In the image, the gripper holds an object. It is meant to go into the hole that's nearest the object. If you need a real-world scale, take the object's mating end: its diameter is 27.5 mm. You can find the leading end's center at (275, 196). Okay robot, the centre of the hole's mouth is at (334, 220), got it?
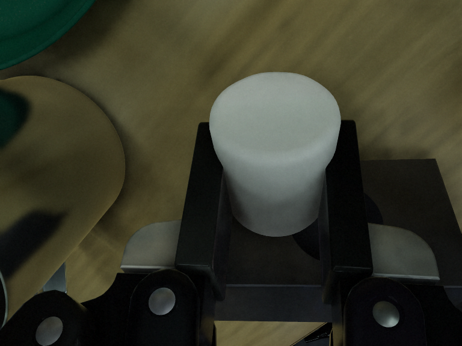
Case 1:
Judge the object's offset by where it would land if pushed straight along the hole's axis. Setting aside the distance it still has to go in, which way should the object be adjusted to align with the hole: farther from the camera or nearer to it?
Farther
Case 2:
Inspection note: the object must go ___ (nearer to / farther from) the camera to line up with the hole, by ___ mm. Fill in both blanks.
Farther from, 8 mm
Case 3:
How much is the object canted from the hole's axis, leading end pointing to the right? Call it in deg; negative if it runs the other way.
+2
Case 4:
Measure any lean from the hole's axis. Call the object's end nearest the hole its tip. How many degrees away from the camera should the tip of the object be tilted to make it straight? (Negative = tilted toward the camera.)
2°
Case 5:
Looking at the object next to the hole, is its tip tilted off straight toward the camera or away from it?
Its tip is tilted off toward the camera.
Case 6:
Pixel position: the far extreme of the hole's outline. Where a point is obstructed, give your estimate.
(339, 182)
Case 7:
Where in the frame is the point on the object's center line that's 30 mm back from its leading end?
(273, 117)
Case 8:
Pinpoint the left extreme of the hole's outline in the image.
(287, 211)
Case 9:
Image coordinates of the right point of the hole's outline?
(384, 229)
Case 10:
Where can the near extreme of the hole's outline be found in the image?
(329, 263)
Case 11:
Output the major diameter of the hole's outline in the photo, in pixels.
98 px
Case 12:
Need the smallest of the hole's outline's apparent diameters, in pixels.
81 px
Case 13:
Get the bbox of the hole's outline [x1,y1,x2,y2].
[287, 181, 383, 264]
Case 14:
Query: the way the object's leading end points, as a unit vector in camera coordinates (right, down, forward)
[0.10, 0.61, 0.78]
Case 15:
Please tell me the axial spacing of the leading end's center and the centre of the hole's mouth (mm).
21 mm
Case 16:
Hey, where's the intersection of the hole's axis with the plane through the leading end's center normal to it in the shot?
(345, 184)
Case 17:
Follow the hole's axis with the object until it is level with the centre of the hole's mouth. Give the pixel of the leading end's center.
(274, 230)
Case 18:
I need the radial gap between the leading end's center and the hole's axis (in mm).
20 mm
